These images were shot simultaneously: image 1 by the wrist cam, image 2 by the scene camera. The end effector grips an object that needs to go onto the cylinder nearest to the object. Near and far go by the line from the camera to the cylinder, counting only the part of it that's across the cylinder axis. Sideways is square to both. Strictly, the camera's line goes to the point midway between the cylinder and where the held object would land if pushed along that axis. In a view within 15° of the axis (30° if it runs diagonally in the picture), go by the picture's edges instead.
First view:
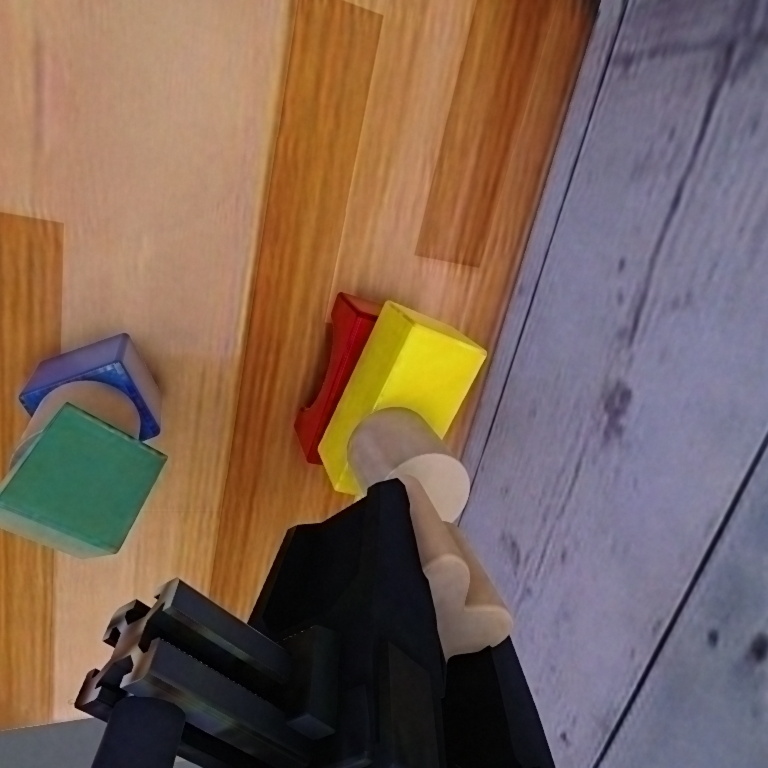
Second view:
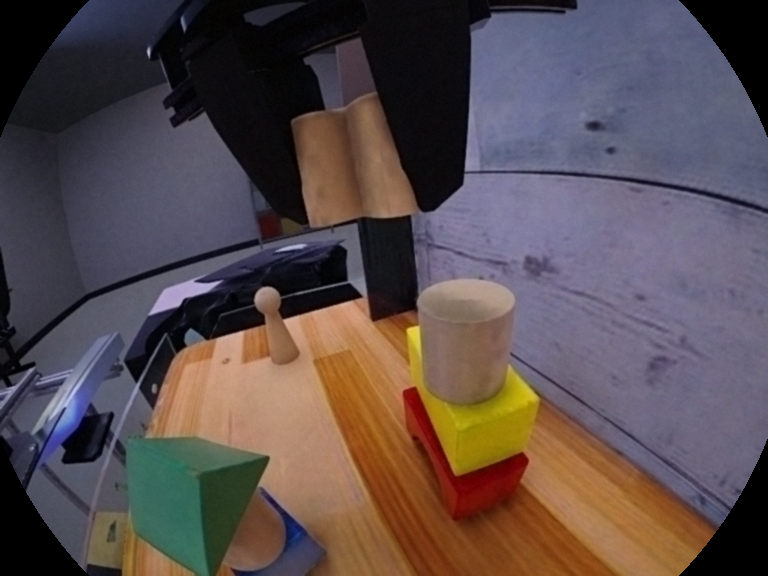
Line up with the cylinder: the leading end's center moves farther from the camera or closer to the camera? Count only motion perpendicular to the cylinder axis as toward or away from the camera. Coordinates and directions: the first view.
farther
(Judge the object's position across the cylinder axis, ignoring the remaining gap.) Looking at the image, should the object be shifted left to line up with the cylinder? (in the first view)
No
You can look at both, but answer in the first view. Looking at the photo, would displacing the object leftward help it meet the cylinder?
No
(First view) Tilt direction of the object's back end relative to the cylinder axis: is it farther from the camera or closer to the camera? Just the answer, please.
closer
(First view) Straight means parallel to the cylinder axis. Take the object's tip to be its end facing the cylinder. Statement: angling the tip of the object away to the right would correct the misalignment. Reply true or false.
false
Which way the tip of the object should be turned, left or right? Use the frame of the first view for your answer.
It should be turned to the left.
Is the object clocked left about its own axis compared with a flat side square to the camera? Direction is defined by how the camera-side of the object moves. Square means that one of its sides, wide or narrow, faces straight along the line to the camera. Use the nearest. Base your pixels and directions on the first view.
yes
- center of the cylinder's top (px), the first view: (423, 499)
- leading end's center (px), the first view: (390, 542)
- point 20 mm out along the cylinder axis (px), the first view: (455, 546)
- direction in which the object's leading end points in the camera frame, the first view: [-0.26, -0.39, 0.88]
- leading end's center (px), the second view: (375, 210)
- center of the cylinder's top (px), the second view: (466, 296)
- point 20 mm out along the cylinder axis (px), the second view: (464, 227)
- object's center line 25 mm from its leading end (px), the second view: (356, 111)
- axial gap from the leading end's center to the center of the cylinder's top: 0.0268 m
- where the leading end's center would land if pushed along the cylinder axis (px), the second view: (388, 308)
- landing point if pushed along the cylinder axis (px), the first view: (356, 474)
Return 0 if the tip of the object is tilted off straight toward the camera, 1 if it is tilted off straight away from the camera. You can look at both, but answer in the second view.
1
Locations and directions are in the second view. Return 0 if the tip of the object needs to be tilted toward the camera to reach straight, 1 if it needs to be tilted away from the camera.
0
